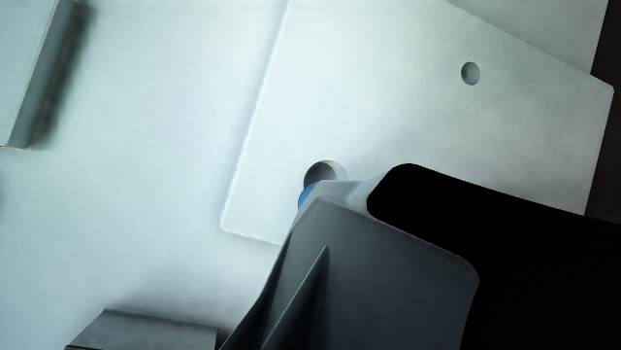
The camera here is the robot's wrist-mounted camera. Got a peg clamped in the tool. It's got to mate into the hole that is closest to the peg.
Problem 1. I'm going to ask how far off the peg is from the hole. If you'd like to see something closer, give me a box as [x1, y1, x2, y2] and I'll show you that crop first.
[230, 120, 400, 290]
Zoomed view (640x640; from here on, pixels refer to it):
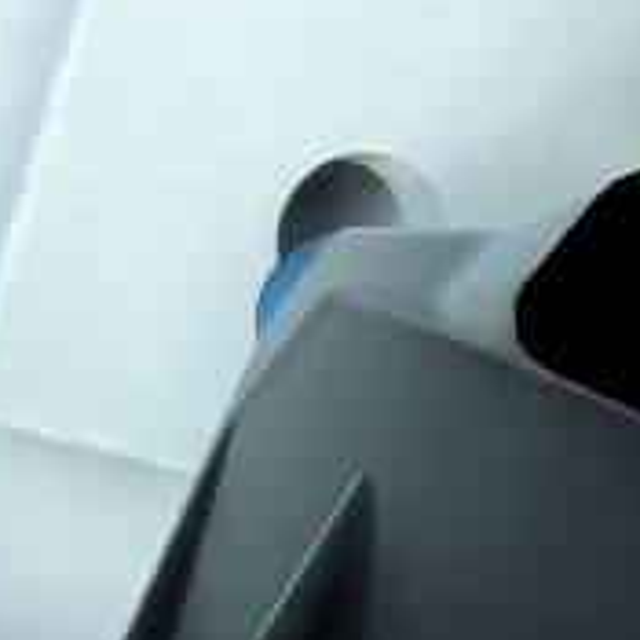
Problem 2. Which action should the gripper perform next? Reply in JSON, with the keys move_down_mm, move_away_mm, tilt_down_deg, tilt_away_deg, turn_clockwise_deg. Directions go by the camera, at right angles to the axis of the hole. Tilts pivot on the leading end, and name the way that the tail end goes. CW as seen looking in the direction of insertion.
{"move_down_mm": -7.4, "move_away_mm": 0.8, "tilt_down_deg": -2, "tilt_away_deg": 0, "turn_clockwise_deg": 0}
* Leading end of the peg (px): x=339, y=318
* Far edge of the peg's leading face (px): x=417, y=342
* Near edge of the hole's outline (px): x=281, y=216
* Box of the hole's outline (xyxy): [277, 152, 452, 334]
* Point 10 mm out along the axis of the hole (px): x=400, y=249
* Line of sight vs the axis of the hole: 16.4°
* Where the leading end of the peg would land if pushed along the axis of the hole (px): x=335, y=317
